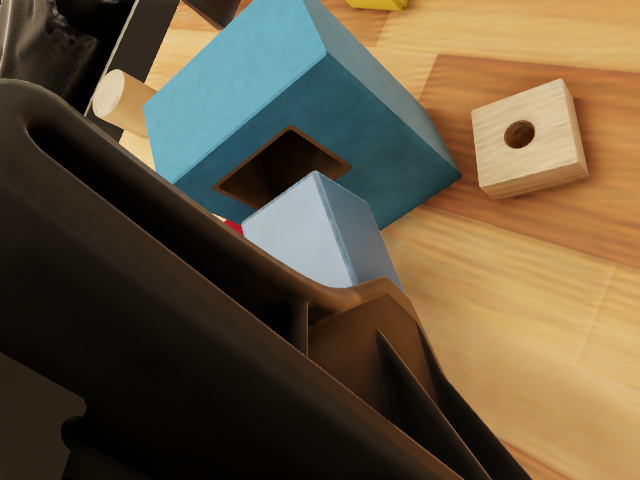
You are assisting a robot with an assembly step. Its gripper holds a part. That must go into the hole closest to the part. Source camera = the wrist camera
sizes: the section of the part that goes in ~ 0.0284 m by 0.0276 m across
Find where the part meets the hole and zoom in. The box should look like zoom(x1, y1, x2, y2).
zoom(140, 80, 420, 360)
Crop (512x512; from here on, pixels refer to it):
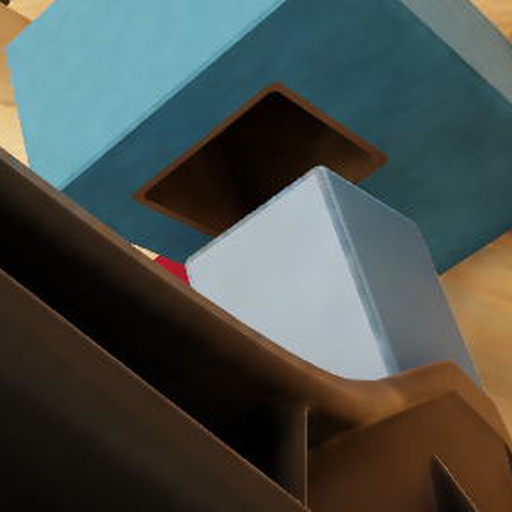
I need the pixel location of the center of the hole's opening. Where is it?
(264, 177)
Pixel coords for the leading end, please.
(302, 239)
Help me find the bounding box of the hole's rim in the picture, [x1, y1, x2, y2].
[140, 88, 380, 250]
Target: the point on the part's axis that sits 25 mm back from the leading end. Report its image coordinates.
(348, 375)
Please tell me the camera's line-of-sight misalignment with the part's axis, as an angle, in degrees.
57°
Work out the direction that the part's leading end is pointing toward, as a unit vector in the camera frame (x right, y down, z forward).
[-0.28, -0.82, 0.49]
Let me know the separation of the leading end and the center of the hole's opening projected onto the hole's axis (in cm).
1.2 cm
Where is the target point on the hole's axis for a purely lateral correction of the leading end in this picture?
(286, 238)
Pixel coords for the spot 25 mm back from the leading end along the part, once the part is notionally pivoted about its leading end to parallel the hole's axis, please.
(352, 374)
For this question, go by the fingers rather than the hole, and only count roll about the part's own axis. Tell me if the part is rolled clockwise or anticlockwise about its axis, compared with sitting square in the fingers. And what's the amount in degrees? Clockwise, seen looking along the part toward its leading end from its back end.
anticlockwise, 1°
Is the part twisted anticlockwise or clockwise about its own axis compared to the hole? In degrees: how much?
0°
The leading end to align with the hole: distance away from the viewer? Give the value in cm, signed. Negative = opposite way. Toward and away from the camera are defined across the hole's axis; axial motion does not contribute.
-0.2
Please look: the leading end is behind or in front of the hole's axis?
behind
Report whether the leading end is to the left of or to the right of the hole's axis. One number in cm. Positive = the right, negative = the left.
0.2
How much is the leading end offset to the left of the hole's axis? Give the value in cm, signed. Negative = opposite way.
-0.2
